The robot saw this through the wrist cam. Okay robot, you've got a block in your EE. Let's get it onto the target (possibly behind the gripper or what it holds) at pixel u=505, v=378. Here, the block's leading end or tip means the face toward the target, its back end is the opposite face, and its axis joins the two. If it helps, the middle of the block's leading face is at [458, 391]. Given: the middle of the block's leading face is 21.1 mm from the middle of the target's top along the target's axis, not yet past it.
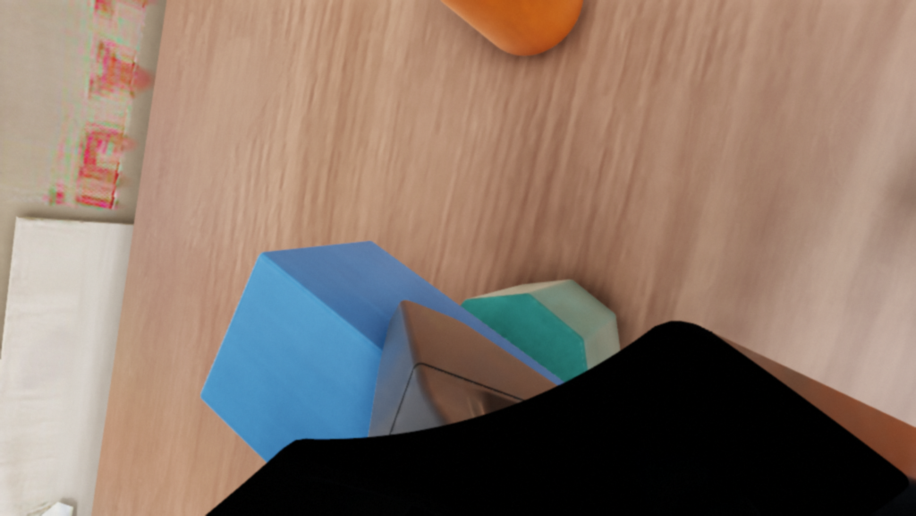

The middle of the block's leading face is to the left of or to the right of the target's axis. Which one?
left

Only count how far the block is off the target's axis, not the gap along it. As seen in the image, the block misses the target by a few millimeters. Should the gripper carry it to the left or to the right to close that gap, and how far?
To the right, 1.7 mm

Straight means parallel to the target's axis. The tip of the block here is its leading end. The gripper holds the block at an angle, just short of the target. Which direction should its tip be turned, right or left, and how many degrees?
Left, 3 degrees

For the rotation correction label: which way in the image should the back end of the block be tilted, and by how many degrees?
Right, 3°

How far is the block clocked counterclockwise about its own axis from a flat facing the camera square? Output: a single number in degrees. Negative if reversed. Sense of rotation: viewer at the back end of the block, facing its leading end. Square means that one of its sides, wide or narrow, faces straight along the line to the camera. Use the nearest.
24

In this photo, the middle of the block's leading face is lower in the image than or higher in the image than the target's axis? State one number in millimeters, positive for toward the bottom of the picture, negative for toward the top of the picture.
-2.1

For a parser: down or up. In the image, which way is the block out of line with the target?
up

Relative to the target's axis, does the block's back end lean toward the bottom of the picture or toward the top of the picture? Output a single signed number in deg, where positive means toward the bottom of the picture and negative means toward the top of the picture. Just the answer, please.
3

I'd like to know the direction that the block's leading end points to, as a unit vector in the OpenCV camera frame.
[0.44, -0.09, 0.89]

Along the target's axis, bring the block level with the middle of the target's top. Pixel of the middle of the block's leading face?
[498, 367]

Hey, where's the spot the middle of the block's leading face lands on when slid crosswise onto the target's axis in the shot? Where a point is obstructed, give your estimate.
[466, 404]
